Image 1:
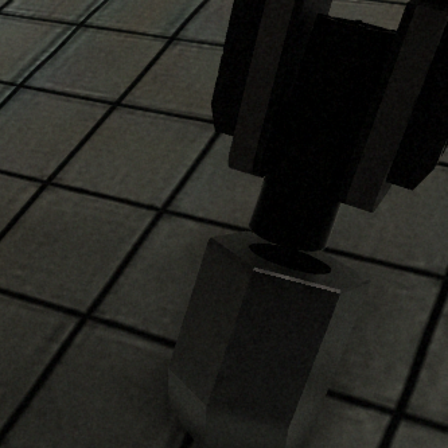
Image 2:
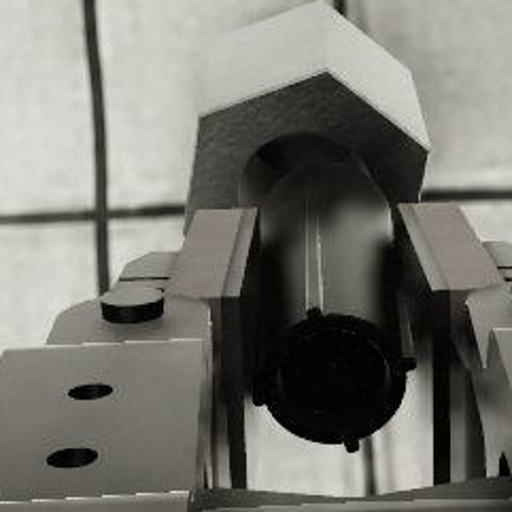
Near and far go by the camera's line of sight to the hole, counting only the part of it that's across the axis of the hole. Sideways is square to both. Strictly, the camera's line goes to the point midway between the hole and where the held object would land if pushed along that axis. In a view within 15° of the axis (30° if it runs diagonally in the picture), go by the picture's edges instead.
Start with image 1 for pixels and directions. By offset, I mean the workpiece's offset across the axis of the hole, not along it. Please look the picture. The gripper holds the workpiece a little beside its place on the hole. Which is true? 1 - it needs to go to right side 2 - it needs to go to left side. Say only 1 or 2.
1
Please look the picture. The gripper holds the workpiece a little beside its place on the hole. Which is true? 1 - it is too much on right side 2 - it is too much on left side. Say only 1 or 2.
2
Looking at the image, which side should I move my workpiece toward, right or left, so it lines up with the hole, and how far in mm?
Right, 2 mm
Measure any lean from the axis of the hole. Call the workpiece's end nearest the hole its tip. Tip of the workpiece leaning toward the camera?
No
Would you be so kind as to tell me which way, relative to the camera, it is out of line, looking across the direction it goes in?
Away from the camera
